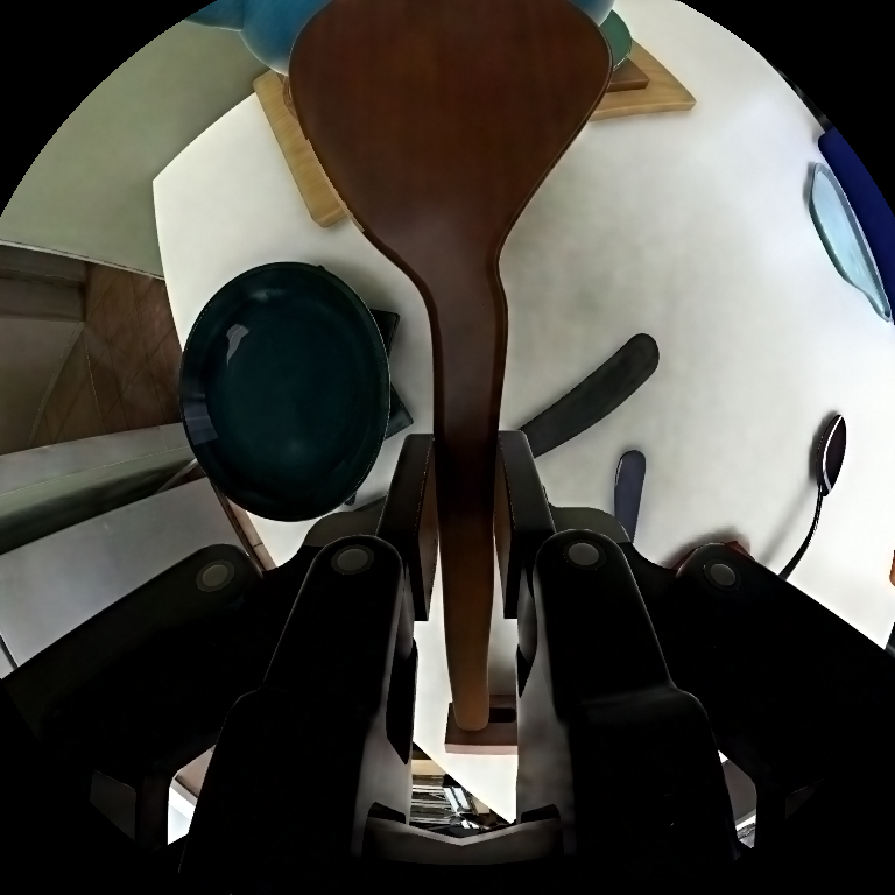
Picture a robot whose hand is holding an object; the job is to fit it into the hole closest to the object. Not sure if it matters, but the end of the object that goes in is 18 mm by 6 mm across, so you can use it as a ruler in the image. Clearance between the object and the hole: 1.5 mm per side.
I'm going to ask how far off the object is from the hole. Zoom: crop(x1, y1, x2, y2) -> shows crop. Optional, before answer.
crop(410, 660, 550, 800)
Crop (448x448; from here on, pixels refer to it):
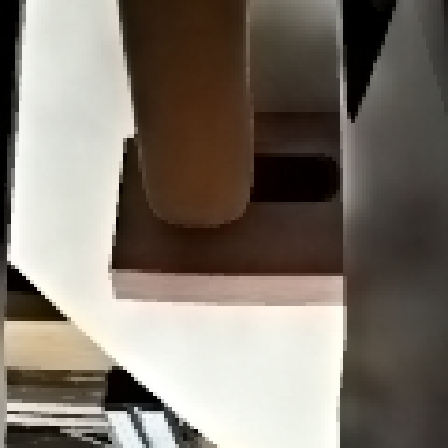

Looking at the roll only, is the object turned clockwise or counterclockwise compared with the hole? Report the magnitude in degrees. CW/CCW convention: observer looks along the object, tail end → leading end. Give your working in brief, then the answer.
Across its leading end, its midline runs from [171, 215] to [224, 214]
Matched to the hole, that would run from [171, 214] to [224, 216]
So it's rolled about 3° counterclockwise
Answer: 3 degrees counterclockwise

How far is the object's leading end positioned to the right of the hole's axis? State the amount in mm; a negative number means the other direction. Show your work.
Leading end at [197, 215], hole at [273, 178]
Gap along the axis ≈ 0.4 mm
Pushed straight in, it lands at [197, 215]
Its miss has a component of 70.1 px left
Scale that way ≈ 5.37 px/mm
Offset = 70.1 / 5.37 = 13.1 mm
Answer: -13.1

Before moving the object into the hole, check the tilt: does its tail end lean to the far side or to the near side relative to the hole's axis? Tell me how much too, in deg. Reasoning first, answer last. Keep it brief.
Leading end at [197, 215]
50 mm back along its center line: [199, 118]
If it were straight, that would be at [202, 117]
The difference has a component of 2.0 px to the near side
At about 5.68 px/mm, that's 2.0 / 5.68 = 0.4 mm
Its tail end leans asin(0.4 / 50) = 0° that way
Answer: 0 degrees

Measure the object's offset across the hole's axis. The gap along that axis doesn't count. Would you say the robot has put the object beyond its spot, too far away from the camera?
No

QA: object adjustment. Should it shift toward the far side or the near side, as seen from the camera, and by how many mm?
Far side, 9.5 mm

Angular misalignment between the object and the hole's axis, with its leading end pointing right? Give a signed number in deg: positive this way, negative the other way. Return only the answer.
0

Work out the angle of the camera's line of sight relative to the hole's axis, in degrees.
21

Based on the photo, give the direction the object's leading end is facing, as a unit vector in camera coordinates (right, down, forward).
[0.05, 0.90, 0.43]

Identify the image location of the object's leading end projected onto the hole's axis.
[273, 177]
